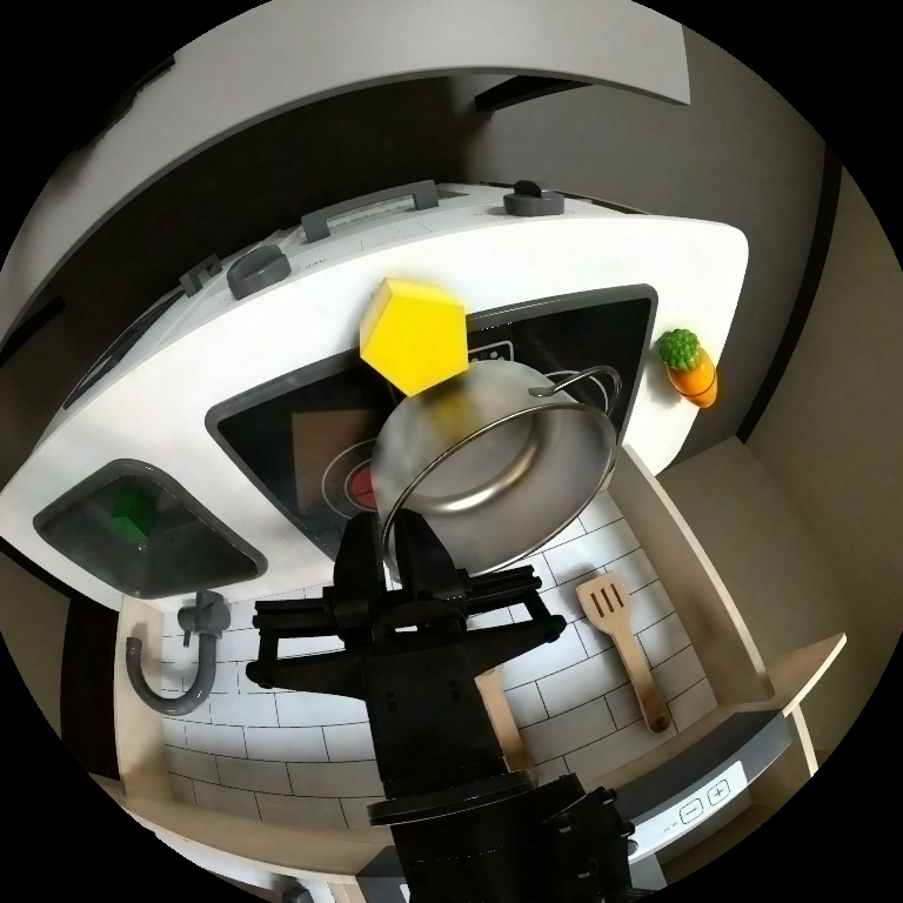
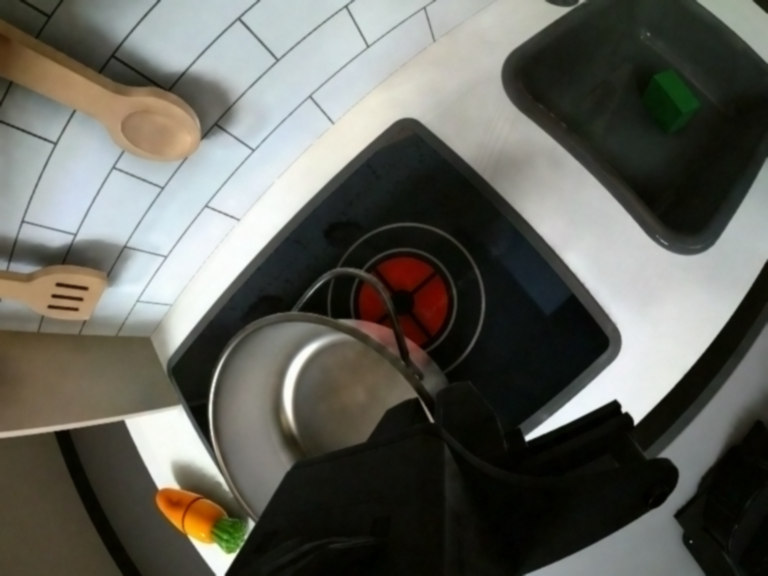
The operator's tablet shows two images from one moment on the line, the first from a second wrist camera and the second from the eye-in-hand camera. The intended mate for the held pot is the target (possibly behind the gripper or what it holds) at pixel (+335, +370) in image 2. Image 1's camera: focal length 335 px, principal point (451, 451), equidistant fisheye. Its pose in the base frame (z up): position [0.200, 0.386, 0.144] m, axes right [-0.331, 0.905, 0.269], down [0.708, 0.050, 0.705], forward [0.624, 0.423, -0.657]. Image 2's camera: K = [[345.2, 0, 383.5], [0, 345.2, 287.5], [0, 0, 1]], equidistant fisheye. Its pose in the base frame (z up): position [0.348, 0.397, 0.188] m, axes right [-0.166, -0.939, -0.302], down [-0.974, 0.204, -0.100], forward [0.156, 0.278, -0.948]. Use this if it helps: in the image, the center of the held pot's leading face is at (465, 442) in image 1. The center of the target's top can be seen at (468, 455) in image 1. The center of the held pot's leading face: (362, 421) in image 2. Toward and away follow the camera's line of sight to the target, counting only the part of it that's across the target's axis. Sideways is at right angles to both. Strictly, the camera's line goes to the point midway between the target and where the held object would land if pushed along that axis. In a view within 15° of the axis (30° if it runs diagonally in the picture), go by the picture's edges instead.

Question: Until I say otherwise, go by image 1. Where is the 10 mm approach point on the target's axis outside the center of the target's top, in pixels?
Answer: (473, 466)

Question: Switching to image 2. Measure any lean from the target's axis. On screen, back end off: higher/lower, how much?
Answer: Lower, 3°

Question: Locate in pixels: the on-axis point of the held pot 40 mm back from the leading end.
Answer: (321, 451)

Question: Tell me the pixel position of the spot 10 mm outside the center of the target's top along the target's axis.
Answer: (327, 372)

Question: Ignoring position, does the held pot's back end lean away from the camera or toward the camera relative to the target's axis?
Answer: Away

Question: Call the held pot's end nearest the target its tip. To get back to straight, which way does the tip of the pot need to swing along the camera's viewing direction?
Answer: Away from the camera

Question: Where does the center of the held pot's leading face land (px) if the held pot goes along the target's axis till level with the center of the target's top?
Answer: (374, 413)

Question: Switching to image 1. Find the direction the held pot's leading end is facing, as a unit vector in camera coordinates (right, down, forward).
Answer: [-0.38, -0.65, 0.66]

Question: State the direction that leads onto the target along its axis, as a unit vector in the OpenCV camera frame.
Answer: [-0.27, -0.70, 0.66]

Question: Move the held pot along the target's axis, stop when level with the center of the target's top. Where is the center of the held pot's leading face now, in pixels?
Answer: (456, 420)

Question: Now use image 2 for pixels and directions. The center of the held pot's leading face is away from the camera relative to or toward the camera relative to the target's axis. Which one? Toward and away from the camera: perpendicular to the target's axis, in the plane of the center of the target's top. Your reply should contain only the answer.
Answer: Toward

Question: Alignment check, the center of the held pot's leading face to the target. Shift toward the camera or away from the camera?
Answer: Away
